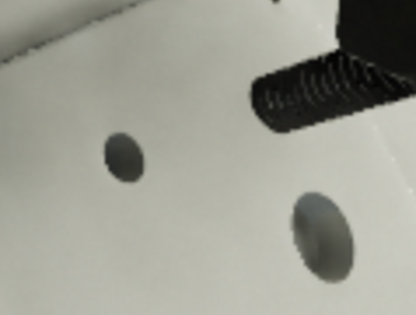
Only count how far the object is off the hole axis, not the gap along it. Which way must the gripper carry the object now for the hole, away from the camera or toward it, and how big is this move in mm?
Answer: Away from the camera, 4.2 mm.
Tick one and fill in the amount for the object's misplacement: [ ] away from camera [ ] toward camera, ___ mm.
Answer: Toward camera, 4.2 mm
